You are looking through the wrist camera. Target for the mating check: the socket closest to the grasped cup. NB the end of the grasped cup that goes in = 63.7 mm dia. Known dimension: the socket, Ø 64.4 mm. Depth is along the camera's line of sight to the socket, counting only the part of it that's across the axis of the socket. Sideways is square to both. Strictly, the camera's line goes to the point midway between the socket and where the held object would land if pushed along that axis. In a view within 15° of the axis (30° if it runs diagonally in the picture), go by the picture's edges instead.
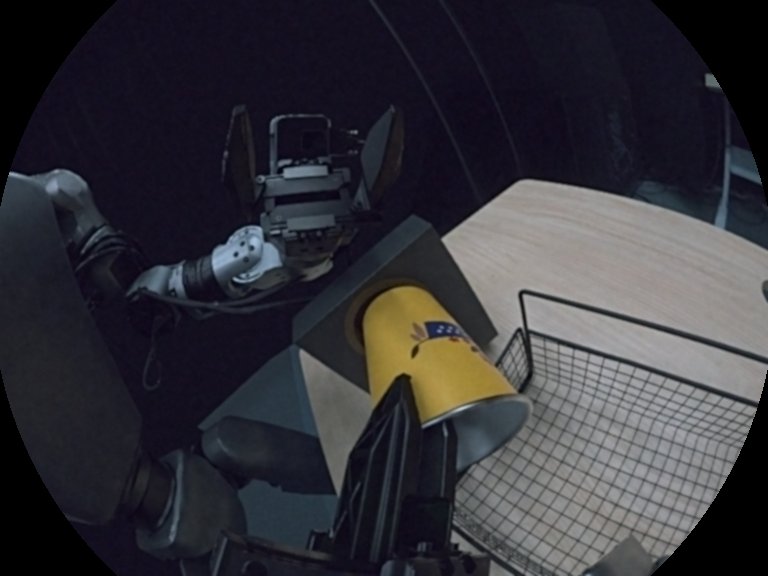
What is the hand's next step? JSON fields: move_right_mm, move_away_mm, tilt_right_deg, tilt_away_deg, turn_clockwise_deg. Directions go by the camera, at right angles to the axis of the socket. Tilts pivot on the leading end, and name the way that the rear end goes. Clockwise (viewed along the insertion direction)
{"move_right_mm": -7.0, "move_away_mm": 5.5, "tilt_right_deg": 5, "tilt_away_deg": -2, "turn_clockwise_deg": 0}
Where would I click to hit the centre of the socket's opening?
(392, 322)
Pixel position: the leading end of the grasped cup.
(400, 318)
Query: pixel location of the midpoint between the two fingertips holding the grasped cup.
(414, 381)
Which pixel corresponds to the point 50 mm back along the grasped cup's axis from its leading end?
(421, 364)
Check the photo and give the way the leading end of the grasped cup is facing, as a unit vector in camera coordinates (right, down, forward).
[-0.22, -0.51, 0.83]
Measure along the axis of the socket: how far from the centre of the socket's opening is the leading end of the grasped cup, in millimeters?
7.5 mm
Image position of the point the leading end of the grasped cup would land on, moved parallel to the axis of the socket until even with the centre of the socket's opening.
(397, 313)
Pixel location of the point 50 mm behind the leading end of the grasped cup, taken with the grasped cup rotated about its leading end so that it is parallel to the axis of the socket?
(426, 359)
